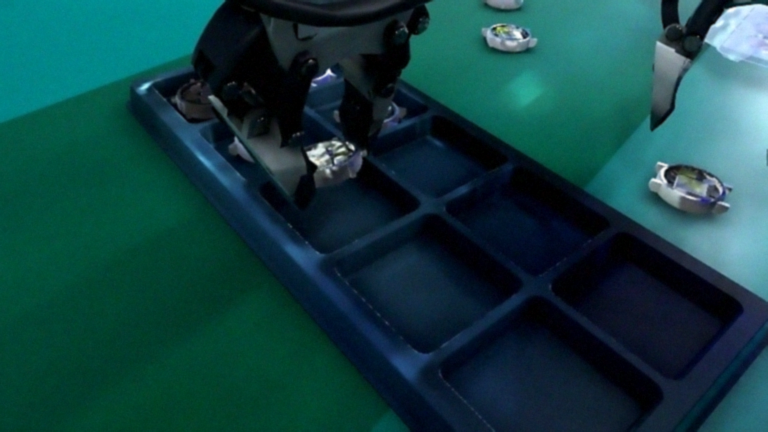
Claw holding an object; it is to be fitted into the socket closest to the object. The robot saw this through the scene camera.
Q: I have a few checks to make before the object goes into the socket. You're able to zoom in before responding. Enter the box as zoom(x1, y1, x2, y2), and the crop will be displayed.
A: zoom(210, 70, 520, 380)
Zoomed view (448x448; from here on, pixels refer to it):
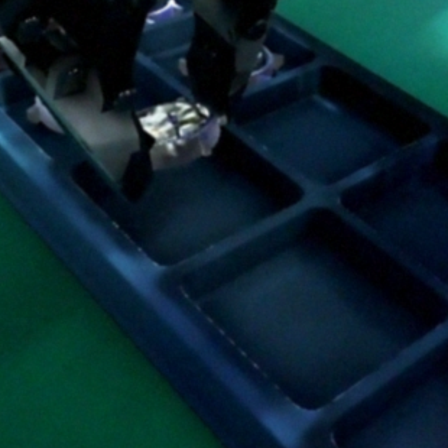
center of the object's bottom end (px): (170, 147)
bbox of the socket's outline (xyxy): [62, 112, 310, 271]
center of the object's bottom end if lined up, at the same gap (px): (186, 163)
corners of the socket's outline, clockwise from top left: (62, 170), (204, 112), (310, 194), (162, 271)
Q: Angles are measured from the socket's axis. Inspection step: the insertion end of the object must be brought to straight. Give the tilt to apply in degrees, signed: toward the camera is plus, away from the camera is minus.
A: -12°
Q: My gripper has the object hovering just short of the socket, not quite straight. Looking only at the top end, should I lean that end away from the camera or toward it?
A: Toward the camera.
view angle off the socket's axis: 51°
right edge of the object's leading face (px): (220, 137)
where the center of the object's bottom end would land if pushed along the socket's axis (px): (170, 166)
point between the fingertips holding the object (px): (153, 136)
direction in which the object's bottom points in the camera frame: [0.18, 0.85, 0.50]
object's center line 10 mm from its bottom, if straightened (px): (169, 124)
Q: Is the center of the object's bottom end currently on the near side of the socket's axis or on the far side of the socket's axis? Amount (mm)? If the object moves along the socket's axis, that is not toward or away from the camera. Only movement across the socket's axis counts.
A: far side, 9 mm
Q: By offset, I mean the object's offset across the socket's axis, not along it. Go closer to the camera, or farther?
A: Closer.
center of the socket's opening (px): (186, 182)
